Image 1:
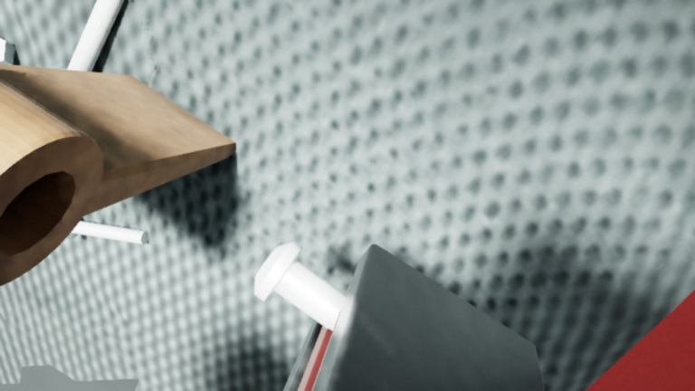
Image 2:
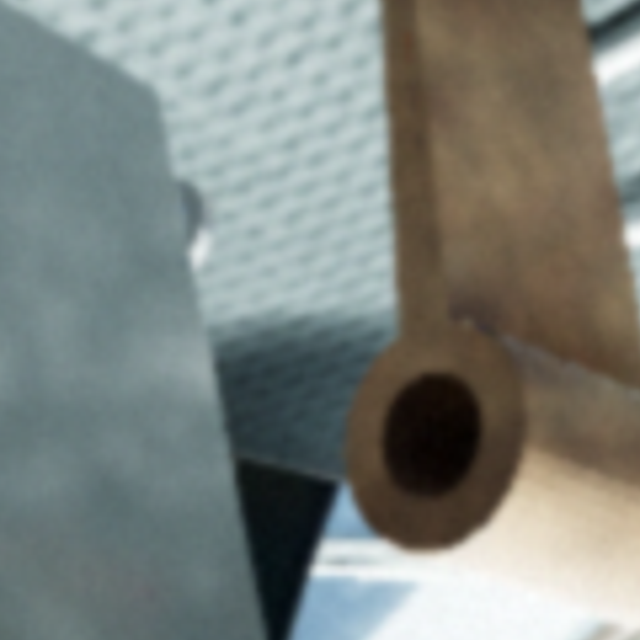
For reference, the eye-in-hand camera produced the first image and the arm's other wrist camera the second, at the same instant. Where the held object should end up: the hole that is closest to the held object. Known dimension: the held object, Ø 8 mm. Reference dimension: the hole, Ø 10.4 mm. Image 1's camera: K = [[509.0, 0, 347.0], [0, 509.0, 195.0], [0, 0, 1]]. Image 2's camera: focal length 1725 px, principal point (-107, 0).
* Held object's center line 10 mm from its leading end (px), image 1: (333, 309)
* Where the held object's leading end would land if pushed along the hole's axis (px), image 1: (118, 166)
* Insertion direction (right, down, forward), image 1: [-0.84, -0.54, 0.03]
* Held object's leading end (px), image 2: (191, 237)
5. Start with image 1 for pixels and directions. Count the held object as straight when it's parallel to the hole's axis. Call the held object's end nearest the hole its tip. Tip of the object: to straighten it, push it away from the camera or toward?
Away
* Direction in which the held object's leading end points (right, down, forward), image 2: [0.80, 0.39, 0.46]
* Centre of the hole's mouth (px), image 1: (36, 213)
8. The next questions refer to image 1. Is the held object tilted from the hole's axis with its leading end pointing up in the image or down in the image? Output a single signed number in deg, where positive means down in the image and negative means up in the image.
-2
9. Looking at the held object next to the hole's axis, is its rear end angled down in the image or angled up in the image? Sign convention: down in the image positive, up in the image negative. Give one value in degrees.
2
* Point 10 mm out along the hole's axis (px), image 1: (116, 266)
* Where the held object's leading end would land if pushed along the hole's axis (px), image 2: (383, 315)
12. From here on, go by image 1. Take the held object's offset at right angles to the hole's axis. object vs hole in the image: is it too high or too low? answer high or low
high
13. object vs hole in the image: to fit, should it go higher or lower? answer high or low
low
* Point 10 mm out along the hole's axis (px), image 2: (340, 401)
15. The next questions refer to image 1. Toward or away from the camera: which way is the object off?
Away from the camera
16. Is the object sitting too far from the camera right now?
Yes
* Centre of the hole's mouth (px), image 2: (430, 434)
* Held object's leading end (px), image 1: (266, 261)
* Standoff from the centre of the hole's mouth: 21.8 mm
